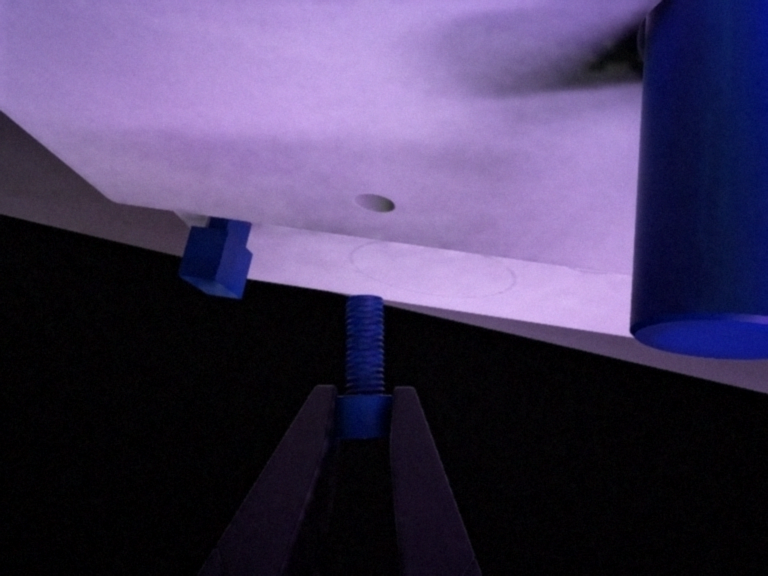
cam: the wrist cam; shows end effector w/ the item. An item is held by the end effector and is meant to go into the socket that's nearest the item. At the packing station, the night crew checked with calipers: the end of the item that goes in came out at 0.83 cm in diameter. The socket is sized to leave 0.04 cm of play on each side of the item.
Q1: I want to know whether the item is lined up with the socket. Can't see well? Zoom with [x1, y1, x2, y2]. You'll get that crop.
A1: [250, 160, 580, 490]
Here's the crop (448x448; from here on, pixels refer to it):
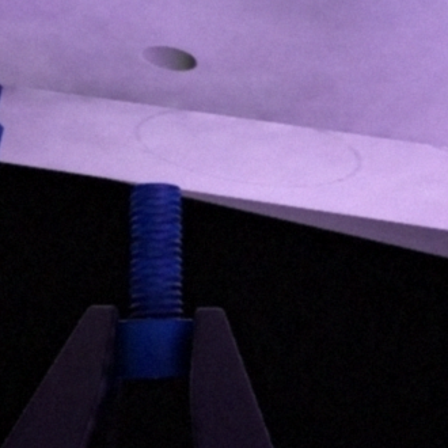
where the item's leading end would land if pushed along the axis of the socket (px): (179, 62)
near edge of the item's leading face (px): (157, 182)
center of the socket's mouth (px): (168, 59)
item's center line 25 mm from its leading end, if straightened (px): (124, 351)
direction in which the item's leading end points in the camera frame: [-0.02, -0.97, 0.26]
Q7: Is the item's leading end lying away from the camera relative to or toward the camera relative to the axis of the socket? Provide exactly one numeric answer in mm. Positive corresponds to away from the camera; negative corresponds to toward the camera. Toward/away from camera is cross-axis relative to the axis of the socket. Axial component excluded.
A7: 0.2
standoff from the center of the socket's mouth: 21.7 mm
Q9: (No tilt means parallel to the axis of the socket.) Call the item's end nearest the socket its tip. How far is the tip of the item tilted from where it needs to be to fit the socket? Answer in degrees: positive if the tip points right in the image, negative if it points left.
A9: -11°
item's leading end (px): (155, 189)
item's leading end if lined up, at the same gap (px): (144, 186)
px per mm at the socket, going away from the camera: 2.5
